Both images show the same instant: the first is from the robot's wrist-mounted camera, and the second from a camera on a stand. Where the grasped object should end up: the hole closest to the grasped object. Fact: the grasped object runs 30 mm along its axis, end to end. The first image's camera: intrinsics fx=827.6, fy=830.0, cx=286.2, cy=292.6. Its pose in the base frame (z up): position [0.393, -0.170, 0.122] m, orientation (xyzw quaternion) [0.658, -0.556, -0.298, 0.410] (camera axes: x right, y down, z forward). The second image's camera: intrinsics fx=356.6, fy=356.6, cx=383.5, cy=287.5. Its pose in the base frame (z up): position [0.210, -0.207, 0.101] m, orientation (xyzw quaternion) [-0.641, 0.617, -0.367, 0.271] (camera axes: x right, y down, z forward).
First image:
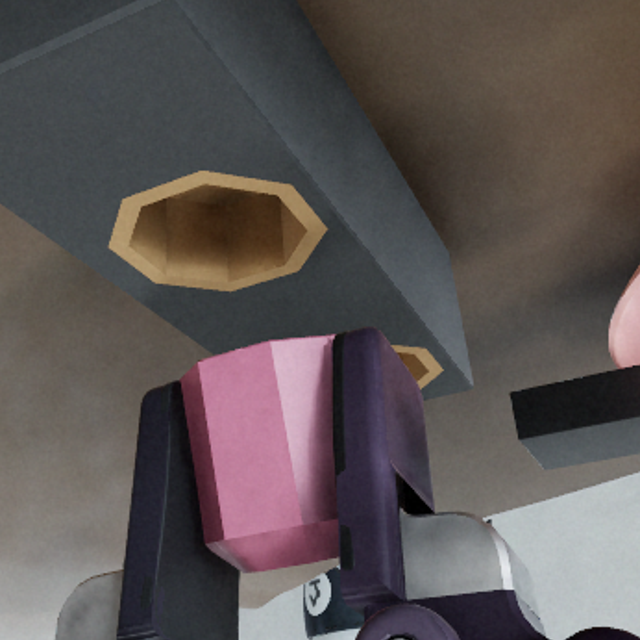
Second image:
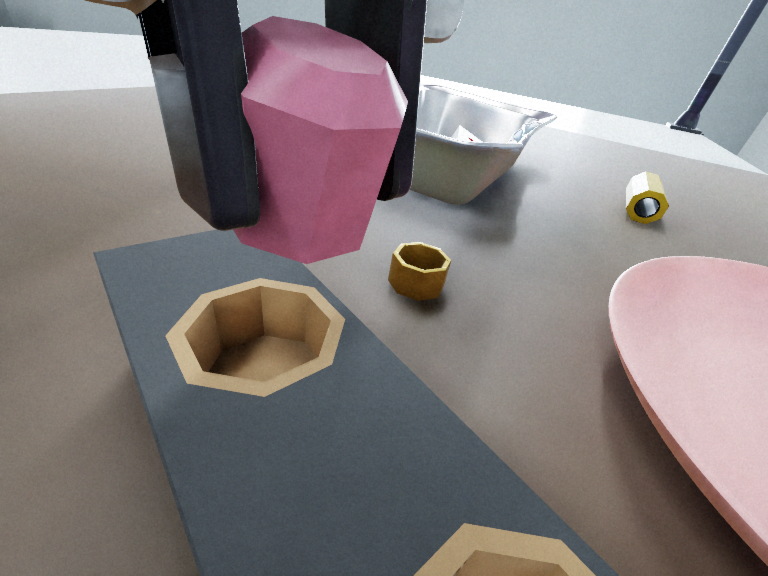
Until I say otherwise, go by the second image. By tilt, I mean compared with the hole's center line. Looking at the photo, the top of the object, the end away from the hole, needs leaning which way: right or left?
left
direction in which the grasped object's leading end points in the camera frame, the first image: [-0.18, -0.95, 0.28]
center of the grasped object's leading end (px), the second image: (298, 211)
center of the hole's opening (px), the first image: (217, 238)
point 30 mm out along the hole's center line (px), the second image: (251, 204)
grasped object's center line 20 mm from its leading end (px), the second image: (313, 113)
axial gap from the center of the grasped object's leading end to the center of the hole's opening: 27 mm
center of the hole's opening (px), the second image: (261, 326)
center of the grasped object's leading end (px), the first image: (274, 361)
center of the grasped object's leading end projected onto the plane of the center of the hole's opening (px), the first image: (265, 219)
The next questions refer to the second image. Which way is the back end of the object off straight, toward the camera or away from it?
Toward the camera, by 13°.
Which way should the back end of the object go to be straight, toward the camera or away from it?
Away from the camera, by 13°.
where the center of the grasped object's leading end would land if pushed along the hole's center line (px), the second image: (299, 311)
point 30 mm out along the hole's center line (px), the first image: (222, 397)
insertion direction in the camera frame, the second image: [-0.14, 0.80, 0.58]
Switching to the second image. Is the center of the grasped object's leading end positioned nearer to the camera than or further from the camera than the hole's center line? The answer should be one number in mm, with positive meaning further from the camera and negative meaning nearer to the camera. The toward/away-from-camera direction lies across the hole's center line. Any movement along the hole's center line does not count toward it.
5
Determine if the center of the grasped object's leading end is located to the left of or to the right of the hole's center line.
right
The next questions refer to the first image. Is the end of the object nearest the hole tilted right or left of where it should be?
left
